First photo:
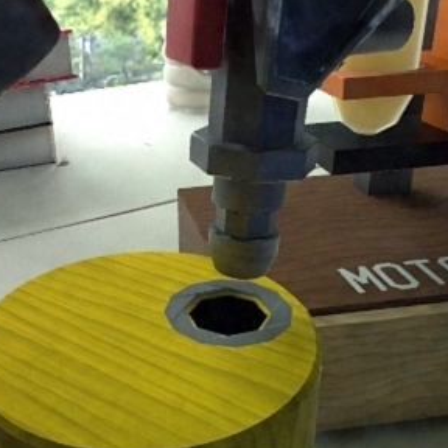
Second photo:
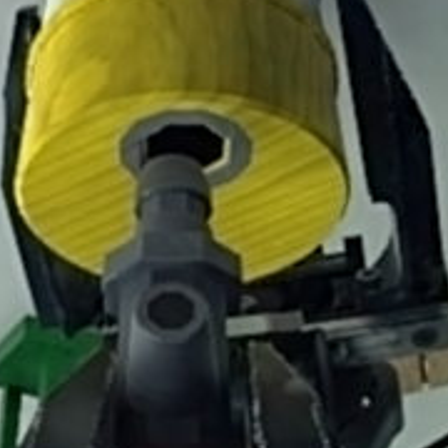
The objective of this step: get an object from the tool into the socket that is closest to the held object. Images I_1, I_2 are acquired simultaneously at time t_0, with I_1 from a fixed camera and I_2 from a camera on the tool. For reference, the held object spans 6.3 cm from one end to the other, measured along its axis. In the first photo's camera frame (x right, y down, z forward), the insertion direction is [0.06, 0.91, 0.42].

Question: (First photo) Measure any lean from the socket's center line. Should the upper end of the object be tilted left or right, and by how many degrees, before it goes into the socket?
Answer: Left, 4 degrees

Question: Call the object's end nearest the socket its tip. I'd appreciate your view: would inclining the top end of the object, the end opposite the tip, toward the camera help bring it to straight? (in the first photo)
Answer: Yes

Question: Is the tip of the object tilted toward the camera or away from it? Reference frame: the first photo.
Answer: toward

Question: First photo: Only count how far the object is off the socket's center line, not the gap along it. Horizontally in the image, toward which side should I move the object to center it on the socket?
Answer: The left.

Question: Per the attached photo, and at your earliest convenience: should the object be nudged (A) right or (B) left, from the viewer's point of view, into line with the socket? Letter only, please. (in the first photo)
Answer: B

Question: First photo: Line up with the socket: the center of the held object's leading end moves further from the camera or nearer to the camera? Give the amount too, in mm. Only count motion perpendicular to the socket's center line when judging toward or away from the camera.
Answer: Nearer, 3.1 mm

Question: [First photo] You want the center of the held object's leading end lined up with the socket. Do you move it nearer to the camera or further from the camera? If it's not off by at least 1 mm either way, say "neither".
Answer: Nearer

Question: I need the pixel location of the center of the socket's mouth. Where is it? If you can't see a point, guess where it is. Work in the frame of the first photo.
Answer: (227, 310)

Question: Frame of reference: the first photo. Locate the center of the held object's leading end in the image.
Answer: (240, 268)

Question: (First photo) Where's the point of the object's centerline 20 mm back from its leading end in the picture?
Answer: (252, 159)

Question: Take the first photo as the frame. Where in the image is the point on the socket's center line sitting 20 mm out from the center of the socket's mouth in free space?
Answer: (229, 206)

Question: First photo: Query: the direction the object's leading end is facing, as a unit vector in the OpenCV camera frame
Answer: [-0.02, 0.92, 0.39]

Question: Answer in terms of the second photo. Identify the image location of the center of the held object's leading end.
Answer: (173, 173)

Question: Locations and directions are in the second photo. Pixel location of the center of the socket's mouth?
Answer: (185, 152)

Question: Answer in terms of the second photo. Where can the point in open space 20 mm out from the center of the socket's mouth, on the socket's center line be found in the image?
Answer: (187, 254)

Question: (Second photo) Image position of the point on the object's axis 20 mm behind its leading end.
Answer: (173, 276)

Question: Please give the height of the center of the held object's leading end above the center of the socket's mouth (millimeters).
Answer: 6.9 mm

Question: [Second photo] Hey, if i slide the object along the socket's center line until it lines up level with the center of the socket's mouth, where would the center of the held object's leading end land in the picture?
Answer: (173, 140)

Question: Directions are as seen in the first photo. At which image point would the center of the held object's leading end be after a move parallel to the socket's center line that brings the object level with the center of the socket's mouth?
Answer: (239, 301)

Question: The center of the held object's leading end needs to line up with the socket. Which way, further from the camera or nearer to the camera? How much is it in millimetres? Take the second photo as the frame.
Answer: Further, 3.1 mm

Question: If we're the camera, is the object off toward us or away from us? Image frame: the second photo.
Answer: toward us
